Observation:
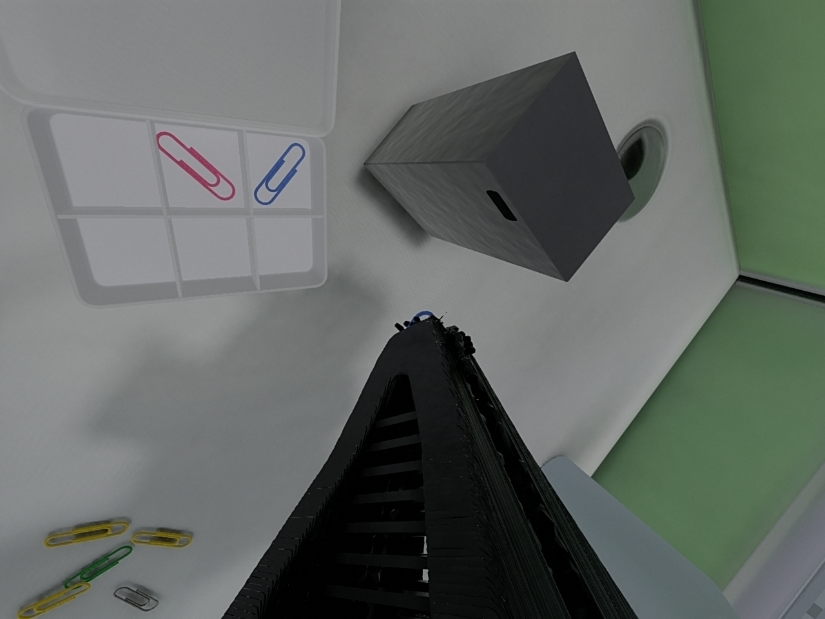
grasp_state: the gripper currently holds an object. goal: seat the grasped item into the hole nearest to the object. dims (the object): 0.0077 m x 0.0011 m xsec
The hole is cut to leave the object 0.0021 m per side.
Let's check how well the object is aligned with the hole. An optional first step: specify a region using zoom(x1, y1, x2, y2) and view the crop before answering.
zoom(370, 170, 580, 380)
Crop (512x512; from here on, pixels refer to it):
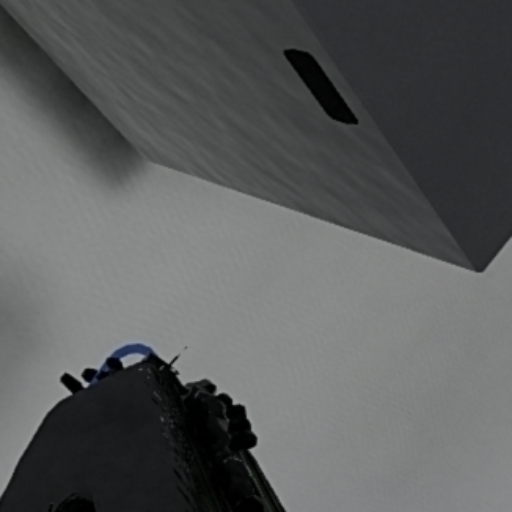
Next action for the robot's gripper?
Tilt the object's back end 4.1° to the left and 4.0° nearer to the camera, pivoting on its leading end. Move the object 4 mm to the left. Then guide it straight in.
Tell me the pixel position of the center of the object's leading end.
[150, 347]
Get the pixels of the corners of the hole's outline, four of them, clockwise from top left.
[278, 47], [309, 50], [362, 127], [331, 121]
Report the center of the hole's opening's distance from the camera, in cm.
10.2 cm
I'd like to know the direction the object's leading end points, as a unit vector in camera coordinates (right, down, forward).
[0.57, -0.82, -0.05]
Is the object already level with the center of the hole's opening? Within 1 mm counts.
No
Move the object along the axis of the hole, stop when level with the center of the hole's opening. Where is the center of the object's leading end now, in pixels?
[345, 107]
